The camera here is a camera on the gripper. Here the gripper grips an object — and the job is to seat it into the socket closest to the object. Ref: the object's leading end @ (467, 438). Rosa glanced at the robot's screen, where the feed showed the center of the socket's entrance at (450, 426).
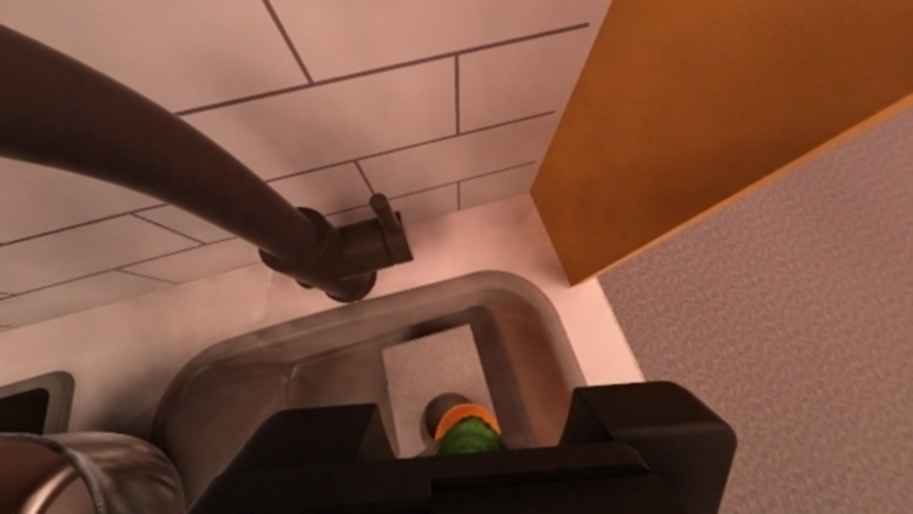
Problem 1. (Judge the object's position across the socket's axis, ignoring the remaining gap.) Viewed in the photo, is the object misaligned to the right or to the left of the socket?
Right
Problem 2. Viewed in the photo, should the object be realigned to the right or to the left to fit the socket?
Left
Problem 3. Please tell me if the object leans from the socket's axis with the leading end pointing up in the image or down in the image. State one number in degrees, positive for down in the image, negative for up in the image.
5
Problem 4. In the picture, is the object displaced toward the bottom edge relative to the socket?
Yes
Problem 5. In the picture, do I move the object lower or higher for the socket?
Move it higher in the picture.
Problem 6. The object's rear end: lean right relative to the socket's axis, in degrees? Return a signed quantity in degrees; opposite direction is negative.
0
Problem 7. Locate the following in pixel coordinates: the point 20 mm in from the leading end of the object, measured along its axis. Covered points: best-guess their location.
(468, 445)
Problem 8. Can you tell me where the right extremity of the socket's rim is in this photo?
(480, 426)
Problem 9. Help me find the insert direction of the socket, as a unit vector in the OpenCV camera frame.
[0.02, 0.33, 0.95]
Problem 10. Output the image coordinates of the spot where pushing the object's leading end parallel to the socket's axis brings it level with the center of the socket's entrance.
(467, 434)
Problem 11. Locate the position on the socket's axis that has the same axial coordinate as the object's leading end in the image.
(449, 430)
